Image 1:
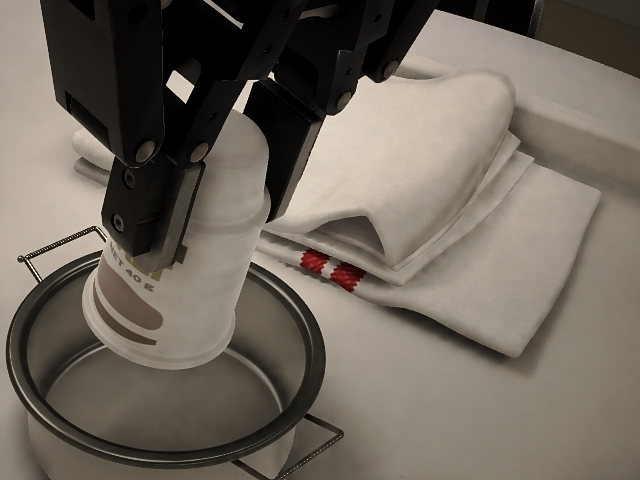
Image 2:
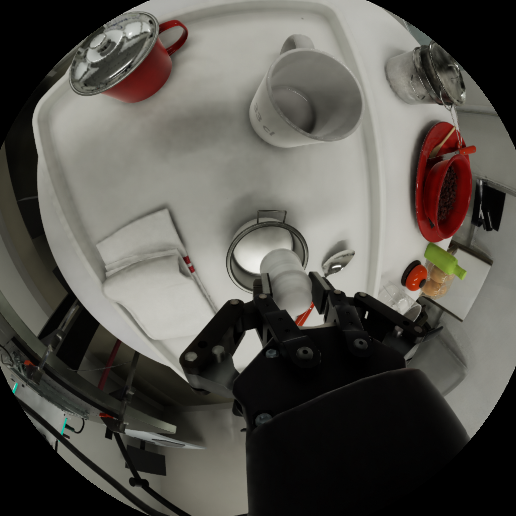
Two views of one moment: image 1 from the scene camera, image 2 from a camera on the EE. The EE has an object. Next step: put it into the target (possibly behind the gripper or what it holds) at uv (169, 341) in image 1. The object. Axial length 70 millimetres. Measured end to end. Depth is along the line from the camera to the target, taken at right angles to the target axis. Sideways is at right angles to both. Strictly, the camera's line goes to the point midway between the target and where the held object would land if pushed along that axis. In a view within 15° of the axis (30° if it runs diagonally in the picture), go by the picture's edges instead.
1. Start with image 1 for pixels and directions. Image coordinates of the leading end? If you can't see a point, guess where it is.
(158, 311)
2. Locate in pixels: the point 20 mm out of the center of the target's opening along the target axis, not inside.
(172, 294)
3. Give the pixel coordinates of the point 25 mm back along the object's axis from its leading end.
(178, 251)
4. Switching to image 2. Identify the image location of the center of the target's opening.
(269, 262)
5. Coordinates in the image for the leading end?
(280, 268)
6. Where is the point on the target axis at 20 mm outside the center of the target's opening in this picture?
(272, 271)
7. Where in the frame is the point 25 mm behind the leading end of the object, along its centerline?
(285, 278)
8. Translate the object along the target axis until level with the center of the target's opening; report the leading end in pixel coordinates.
(276, 259)
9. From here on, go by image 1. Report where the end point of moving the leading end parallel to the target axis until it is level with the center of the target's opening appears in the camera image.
(155, 359)
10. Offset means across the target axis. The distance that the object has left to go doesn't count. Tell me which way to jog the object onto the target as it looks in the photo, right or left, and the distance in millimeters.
Right, 3.8 millimeters
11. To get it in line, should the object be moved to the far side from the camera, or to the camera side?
To the far side from the camera, 8.4 mm.
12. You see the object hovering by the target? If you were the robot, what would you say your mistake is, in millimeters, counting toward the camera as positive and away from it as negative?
+8.4 mm
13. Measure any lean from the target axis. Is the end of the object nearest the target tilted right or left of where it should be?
left
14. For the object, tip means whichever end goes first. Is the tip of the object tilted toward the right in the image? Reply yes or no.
no
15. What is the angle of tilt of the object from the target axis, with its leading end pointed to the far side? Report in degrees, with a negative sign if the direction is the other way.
3
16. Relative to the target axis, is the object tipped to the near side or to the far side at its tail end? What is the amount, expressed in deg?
3° to the near side
